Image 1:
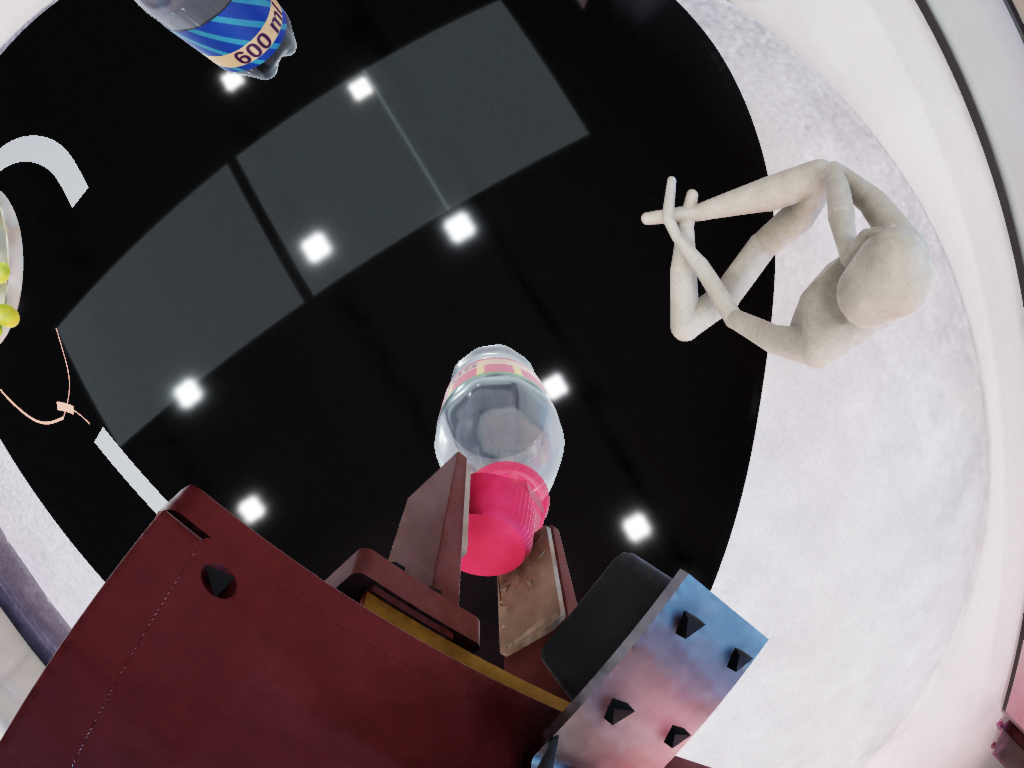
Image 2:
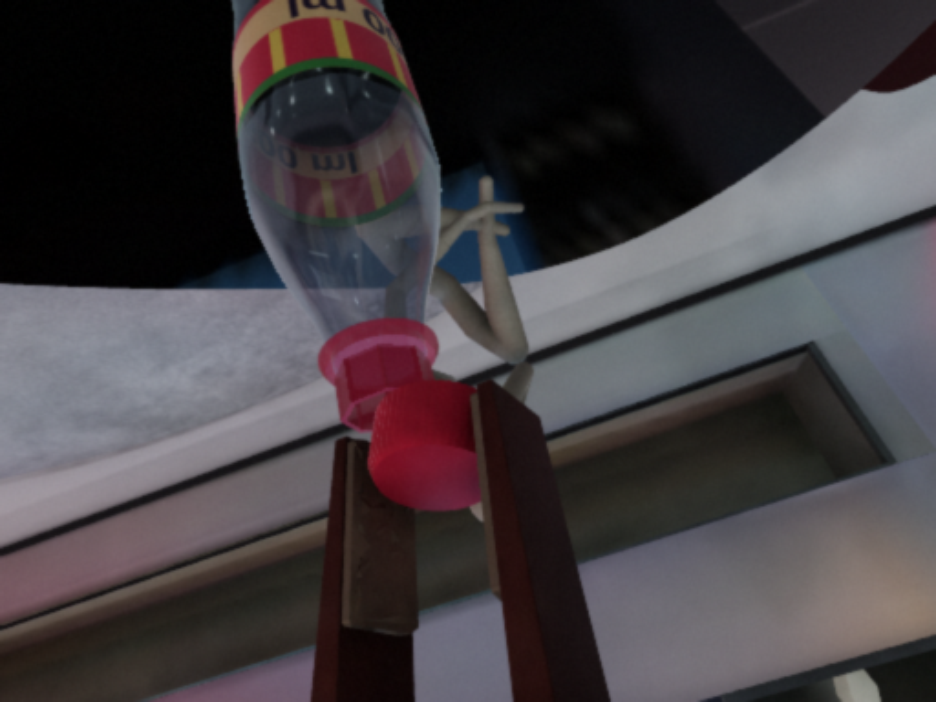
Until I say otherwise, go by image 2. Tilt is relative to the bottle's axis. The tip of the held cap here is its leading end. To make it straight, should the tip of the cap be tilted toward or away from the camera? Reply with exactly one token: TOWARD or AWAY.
TOWARD
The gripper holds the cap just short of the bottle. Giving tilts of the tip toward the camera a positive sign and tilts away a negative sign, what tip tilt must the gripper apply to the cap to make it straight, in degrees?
+14°
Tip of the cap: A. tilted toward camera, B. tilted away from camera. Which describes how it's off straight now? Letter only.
B
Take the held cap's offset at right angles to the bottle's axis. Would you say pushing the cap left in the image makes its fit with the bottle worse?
No
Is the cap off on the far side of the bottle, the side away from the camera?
No
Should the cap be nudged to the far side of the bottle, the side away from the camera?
Yes
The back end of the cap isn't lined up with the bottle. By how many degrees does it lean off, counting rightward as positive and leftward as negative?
-14°
